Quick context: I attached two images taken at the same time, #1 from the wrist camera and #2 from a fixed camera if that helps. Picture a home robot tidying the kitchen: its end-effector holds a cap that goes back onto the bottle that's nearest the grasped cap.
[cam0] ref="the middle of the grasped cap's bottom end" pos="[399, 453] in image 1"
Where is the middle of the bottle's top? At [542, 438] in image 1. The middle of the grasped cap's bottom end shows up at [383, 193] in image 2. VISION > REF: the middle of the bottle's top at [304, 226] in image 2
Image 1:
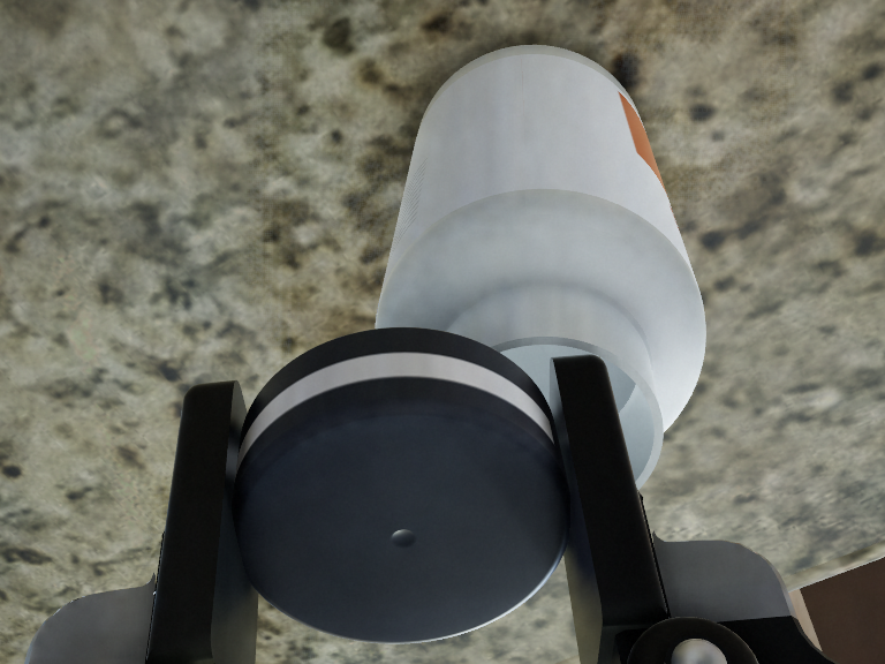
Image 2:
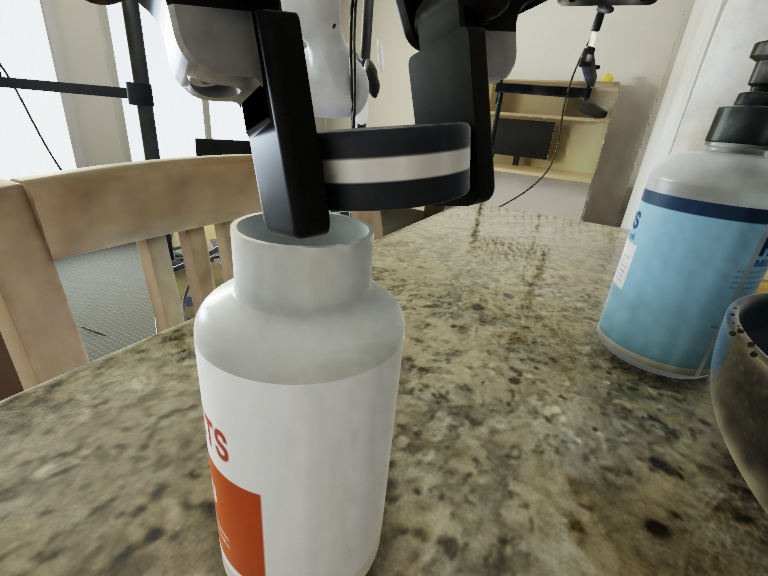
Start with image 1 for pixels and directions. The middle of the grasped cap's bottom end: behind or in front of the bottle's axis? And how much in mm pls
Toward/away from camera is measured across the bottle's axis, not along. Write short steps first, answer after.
Image 1: leading end at [399, 453], bottle at [542, 438]
Image 2: leading end at [383, 193], bottle at [304, 226]
Let g be the gap along the axis, d the offset away from image 1's camera, and s the offset to the right in image 1
s ≈ -18.4 mm
In image 1 it looks 1.3 mm out along the axis: 0.6 g + 0.79 d + 0.09 s = 1.3
In image 2 it looks 8.2 mm out along the axis: 0.97 g + 0.25 d - 0.08 s = 8.2
Solving: g = 7.4 mm, d = -1.9 mm
Final answer: In front, 1.9 mm
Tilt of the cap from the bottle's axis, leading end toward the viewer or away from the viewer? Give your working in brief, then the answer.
If it were straight, the cap would be seen about 38° from end-on
It's seen about 42° from end-on
Its back end leans 42 - 38 = 4° away from the viewer, so its leading end points toward the viewer
Final answer: Toward
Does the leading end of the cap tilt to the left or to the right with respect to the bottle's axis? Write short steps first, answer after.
Leading end at [399, 453]
10 mm back along its center line: [402, 510]
If it were straight, that would be at [391, 506]
The difference has a component of 10.3 px to the right
At about 8.46 px/mm, that's 10.3 / 8.46 = 1.2 mm
Its back end leans asin(1.2 / 10) = 7° that way, so its leading end points to the left
Final answer: Left
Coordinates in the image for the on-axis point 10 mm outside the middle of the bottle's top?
[545, 486]
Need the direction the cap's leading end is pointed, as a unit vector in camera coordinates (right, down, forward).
[-0.06, -0.58, 0.82]
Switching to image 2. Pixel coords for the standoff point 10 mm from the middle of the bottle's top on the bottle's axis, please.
[304, 180]
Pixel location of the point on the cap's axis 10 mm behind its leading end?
[380, 148]
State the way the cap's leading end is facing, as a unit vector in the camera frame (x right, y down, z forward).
[0.06, 0.92, 0.39]
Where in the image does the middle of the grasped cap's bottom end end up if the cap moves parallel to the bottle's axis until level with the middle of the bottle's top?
[380, 224]
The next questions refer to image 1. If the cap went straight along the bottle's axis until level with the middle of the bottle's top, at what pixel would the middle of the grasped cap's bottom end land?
[404, 418]
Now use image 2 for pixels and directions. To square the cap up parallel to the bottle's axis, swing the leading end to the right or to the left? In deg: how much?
Left, 8°
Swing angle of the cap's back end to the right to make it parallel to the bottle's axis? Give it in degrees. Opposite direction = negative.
8
